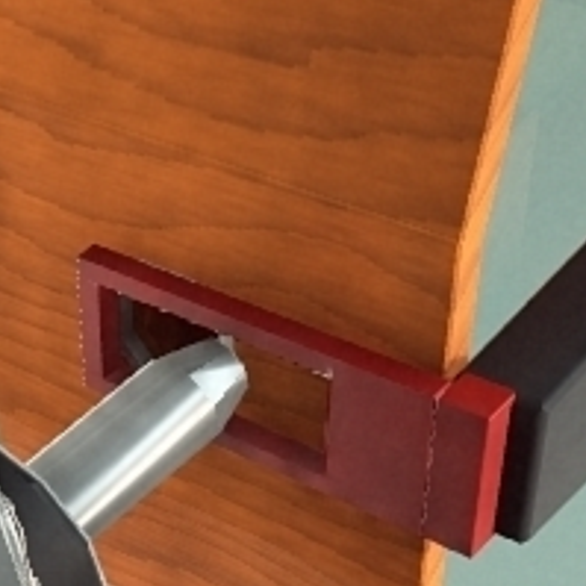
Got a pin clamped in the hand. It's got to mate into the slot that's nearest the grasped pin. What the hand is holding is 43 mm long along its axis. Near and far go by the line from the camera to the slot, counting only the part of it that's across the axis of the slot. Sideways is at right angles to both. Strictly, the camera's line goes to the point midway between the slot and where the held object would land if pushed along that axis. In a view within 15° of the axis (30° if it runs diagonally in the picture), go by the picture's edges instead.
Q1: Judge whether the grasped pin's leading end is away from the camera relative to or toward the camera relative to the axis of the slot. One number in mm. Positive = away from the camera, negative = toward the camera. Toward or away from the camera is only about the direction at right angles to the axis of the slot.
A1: -13.4

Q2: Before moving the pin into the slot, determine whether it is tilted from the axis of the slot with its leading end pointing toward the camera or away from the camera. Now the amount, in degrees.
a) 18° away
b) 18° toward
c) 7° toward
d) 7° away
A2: b

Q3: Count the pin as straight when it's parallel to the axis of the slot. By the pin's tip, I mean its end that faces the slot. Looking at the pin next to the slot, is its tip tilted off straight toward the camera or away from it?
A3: Its tip is tilted off toward the camera.
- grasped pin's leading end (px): (227,361)
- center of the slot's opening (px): (210,377)
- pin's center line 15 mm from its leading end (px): (96,470)
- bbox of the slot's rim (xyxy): [105, 290, 325, 468]
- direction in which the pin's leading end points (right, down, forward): [0.76, -0.62, 0.19]
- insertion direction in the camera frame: [0.69, -0.54, 0.48]
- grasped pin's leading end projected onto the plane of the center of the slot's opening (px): (285,312)
